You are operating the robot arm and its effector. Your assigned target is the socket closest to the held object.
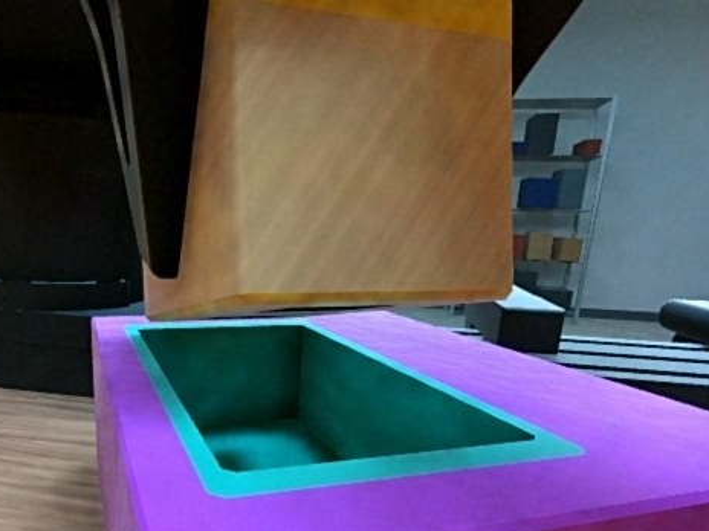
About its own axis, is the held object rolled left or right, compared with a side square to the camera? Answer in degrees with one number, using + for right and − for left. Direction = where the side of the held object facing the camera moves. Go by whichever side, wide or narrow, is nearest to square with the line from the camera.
21
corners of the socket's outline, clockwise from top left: (136, 329), (301, 324), (542, 439), (224, 473)
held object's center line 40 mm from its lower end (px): (268, 43)
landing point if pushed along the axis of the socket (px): (274, 366)
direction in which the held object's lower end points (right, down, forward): [0.04, 1.00, 0.06]
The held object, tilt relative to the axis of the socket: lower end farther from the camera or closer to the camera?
closer
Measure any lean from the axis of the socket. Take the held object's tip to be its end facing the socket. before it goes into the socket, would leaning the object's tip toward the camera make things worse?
yes
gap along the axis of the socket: 8 mm
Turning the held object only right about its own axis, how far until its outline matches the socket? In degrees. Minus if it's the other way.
-1
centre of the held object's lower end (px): (276, 314)
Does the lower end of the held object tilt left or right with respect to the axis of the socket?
right
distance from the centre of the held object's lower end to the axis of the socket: 1 mm
